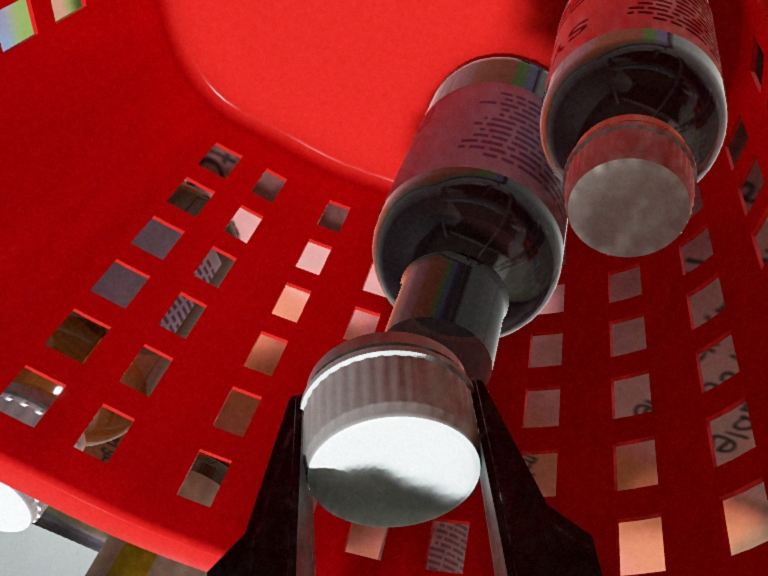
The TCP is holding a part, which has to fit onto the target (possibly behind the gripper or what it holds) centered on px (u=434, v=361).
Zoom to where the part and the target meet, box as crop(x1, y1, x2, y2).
crop(240, 180, 580, 520)
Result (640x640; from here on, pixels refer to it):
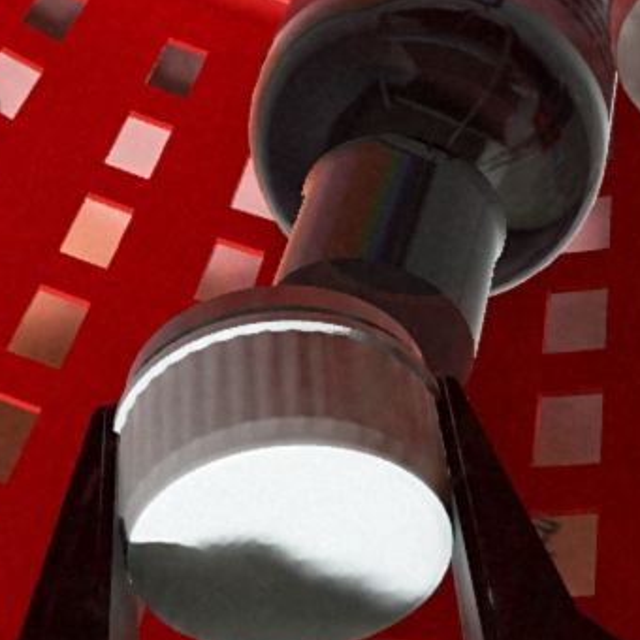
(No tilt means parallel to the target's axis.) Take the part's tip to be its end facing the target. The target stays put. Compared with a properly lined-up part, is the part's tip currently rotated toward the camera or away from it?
The tip is rotated 5° away from the camera.
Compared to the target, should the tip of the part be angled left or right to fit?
Right.
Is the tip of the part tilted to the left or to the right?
The tip is tilted to the left.
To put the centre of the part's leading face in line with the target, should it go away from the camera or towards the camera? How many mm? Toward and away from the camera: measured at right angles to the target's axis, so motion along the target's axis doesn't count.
Away, 1.8 mm
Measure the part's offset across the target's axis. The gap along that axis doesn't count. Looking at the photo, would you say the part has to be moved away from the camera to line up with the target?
Yes
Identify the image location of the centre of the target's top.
(366, 340)
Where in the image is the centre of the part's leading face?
(276, 396)
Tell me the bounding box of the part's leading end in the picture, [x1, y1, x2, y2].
[123, 281, 429, 497]
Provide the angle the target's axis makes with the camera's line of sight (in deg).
46°
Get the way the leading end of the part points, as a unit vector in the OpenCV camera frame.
[-0.06, -0.62, 0.78]
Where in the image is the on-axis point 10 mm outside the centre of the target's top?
(345, 413)
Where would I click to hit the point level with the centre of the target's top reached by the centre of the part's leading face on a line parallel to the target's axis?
(306, 308)
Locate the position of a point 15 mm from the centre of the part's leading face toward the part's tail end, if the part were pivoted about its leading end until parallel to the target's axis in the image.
(234, 520)
